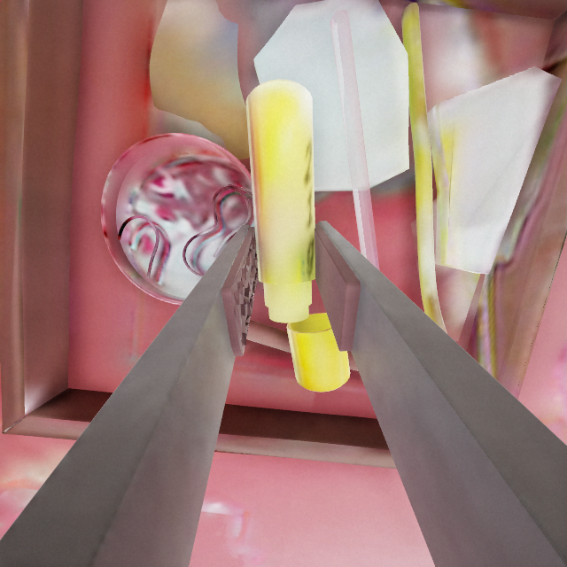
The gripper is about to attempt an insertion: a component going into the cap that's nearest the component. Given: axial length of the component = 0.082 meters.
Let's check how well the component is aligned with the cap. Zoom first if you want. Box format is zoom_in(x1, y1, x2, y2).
zoom_in(130, 150, 390, 410)
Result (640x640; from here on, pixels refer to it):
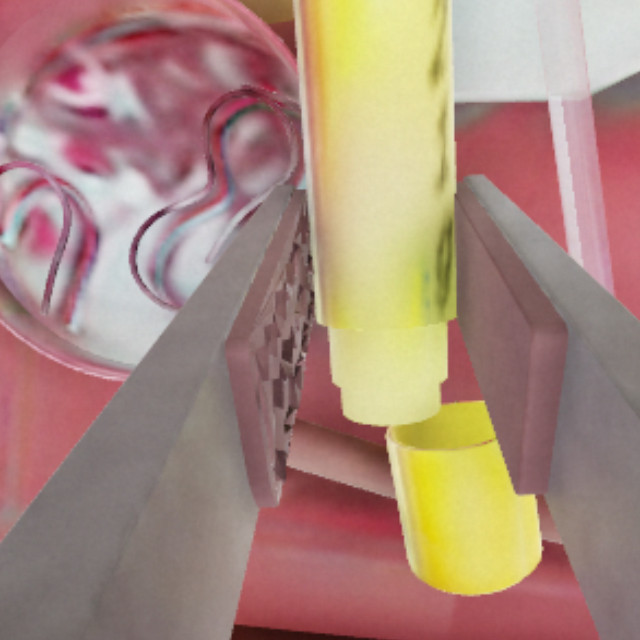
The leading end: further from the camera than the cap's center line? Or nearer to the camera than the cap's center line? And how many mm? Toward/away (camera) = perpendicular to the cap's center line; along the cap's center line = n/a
Further, 0.8 mm
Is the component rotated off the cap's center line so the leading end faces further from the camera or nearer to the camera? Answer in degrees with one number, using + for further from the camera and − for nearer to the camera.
1
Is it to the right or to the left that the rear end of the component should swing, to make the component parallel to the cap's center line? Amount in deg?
Left, 7 deg
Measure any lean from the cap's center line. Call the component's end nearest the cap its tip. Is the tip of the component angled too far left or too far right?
Too far left
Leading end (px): (391, 407)
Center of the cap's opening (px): (453, 424)
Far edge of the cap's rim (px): (447, 405)
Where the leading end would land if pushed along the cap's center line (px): (395, 432)
